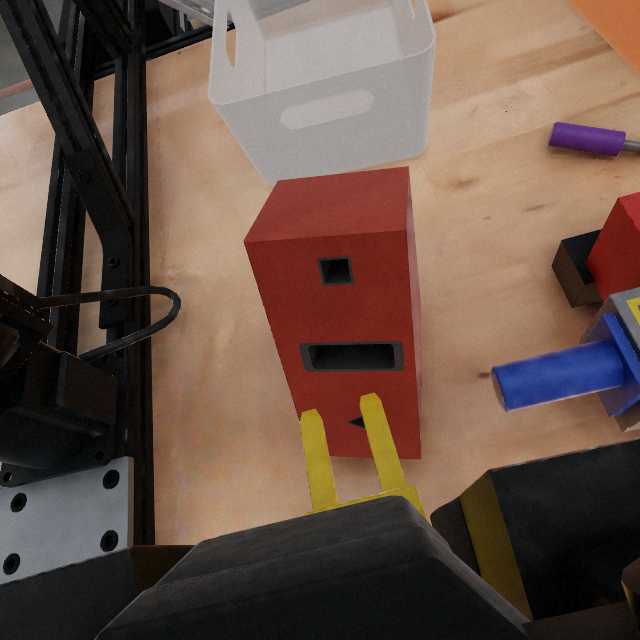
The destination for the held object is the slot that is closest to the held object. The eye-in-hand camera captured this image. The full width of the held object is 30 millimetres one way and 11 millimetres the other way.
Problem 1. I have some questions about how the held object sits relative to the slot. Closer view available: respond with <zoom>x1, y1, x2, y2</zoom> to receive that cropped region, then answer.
<zoom>220, 280, 500, 560</zoom>
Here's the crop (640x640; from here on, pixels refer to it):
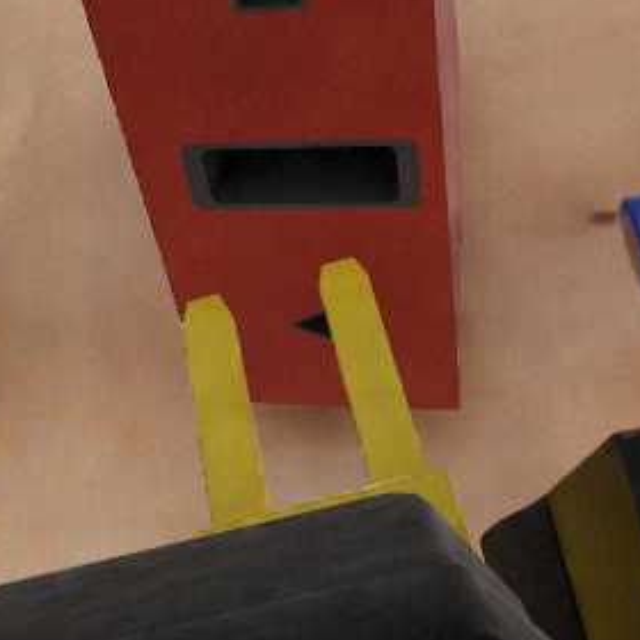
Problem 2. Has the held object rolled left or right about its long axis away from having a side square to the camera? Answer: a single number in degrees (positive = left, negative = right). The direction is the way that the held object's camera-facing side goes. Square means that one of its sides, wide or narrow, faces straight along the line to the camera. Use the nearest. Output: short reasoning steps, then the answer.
Across its leading end, its midline runs from [186, 304] to [356, 258]
Square to the camera, that would run from [184, 301] to [357, 261]
So it's rolled about 4° left
Answer: 4
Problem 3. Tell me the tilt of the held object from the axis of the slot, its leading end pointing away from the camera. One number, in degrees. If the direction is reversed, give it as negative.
-4
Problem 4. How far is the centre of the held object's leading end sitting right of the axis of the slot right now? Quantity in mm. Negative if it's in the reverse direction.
-1.8
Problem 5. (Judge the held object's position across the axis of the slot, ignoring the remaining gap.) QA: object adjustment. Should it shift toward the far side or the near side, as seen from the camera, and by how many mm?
Far side, 5.6 mm
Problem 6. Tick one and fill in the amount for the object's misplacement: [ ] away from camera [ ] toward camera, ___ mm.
Toward camera, 5.6 mm
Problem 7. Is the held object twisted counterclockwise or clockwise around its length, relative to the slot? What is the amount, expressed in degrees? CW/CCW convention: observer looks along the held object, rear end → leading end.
Counterclockwise, 3°
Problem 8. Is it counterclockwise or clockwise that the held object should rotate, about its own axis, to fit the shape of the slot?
Clockwise
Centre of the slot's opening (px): [300, 176]
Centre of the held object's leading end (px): [270, 281]
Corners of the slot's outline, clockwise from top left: [199, 149], [395, 145], [401, 202], [213, 204]
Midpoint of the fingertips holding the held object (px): [349, 623]
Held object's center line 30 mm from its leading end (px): [318, 489]
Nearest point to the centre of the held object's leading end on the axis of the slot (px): [279, 309]
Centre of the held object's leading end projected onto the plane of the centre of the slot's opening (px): [293, 149]
